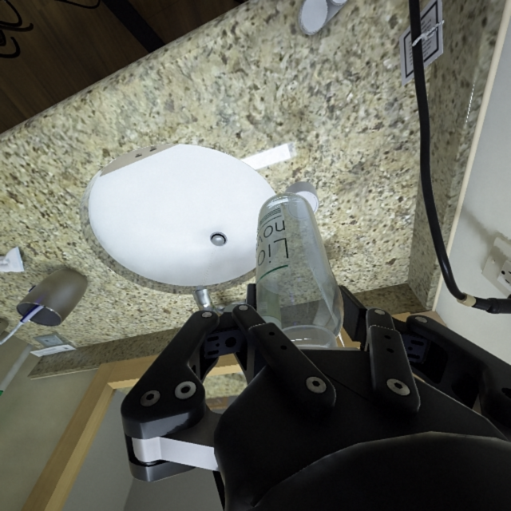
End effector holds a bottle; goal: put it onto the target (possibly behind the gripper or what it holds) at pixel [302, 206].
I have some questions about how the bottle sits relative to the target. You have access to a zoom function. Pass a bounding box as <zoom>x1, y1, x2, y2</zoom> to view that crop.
<zoom>180, 150, 360, 330</zoom>
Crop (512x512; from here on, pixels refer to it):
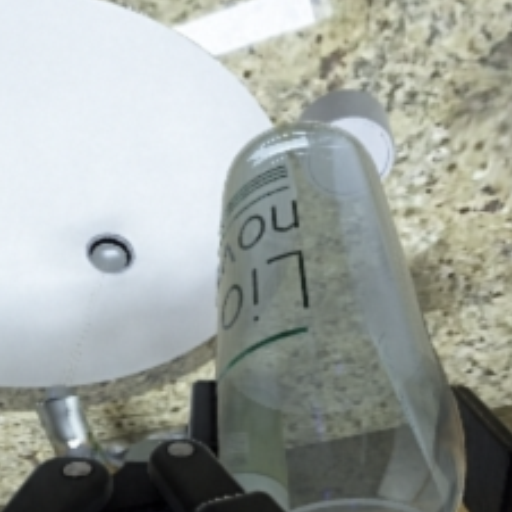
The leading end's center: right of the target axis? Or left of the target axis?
left
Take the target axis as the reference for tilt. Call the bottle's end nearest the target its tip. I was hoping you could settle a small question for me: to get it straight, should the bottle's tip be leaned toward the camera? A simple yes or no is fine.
No
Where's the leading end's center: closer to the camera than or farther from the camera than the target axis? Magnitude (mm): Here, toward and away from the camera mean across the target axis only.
farther, 2.8 mm
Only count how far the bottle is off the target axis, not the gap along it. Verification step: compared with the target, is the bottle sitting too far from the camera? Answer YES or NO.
YES
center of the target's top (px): (348, 159)
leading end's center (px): (299, 186)
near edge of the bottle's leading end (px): (282, 121)
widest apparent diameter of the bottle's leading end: 152 px
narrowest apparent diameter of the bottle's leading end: 123 px
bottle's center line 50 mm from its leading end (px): (312, 281)
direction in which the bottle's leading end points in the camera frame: [0.02, -0.71, 0.71]
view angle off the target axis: 29 degrees
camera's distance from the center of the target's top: 24.0 cm
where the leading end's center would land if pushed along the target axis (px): (298, 179)
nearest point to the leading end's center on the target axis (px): (350, 166)
